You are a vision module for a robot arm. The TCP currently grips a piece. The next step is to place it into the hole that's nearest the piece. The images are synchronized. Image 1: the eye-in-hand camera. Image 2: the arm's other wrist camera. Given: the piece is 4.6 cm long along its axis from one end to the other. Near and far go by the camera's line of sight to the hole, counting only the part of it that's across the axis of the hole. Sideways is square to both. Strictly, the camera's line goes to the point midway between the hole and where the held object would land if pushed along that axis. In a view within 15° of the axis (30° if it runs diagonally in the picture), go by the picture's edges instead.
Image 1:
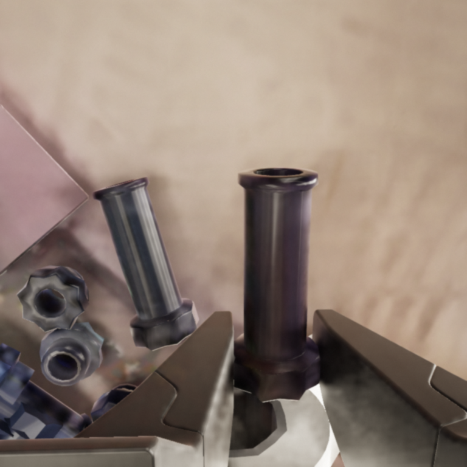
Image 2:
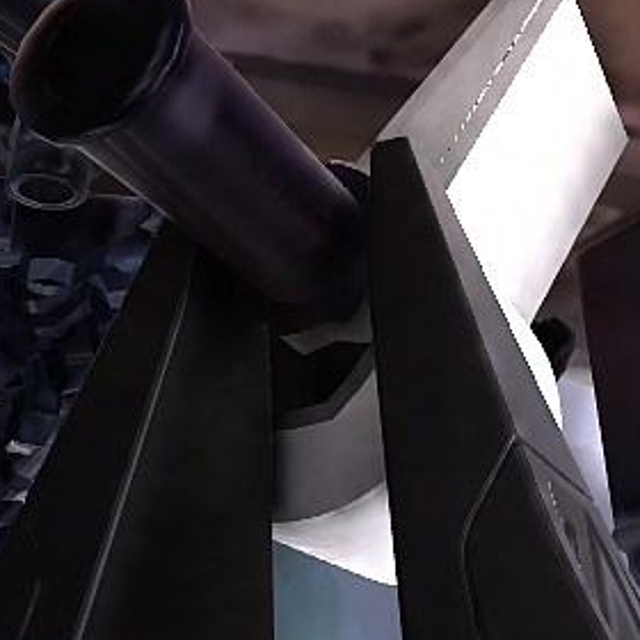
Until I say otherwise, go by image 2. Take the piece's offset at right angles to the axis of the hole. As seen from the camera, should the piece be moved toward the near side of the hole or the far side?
far
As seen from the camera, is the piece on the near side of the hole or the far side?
near
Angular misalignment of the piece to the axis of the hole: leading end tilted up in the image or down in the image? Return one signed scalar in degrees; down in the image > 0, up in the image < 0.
-1
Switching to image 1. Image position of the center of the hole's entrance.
[230, 417]
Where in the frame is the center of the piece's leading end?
[274, 377]
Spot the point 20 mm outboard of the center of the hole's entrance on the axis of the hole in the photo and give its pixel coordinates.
[231, 336]
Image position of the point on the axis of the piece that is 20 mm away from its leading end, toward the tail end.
[275, 294]
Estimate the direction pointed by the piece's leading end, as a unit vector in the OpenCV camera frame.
[0.01, 0.96, 0.28]
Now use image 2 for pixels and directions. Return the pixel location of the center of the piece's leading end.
[337, 269]
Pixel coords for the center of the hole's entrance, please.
[293, 324]
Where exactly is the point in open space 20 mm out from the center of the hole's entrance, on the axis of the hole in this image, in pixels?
[211, 258]
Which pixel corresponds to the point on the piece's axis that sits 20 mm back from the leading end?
[251, 190]
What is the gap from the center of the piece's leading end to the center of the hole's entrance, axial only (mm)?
9.0
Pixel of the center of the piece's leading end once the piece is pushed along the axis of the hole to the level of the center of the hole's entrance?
[368, 298]
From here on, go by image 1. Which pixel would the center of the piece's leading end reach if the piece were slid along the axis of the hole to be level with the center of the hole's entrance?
[273, 411]
